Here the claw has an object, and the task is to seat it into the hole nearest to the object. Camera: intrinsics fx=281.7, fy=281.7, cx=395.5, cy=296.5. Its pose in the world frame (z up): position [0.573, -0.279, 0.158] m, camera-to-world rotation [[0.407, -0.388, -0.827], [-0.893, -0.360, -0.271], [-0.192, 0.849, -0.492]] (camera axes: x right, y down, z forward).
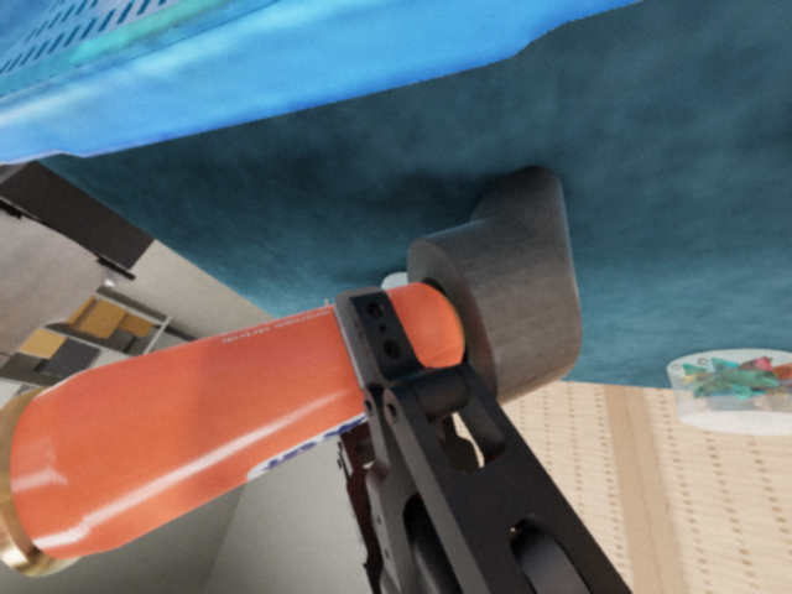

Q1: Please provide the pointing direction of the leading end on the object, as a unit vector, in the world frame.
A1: [0.03, -0.80, -0.61]
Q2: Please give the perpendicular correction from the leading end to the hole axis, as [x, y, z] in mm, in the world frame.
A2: [-8.8, -1.8, -2.7]
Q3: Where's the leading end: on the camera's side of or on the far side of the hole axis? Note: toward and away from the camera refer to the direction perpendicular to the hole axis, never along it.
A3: camera's side
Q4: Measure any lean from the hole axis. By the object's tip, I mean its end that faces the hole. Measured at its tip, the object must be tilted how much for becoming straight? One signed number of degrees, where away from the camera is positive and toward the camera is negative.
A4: -17.4°
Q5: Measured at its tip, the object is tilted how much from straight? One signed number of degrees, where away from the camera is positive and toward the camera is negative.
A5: +17.4°
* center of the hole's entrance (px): [440, 324]
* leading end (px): [434, 327]
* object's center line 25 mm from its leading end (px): [396, 341]
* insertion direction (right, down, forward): [0.93, -0.31, 0.21]
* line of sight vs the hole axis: 71.3°
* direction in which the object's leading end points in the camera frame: [0.84, -0.24, 0.49]
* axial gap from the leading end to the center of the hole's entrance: 7.1 mm
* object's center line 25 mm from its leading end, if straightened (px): [392, 343]
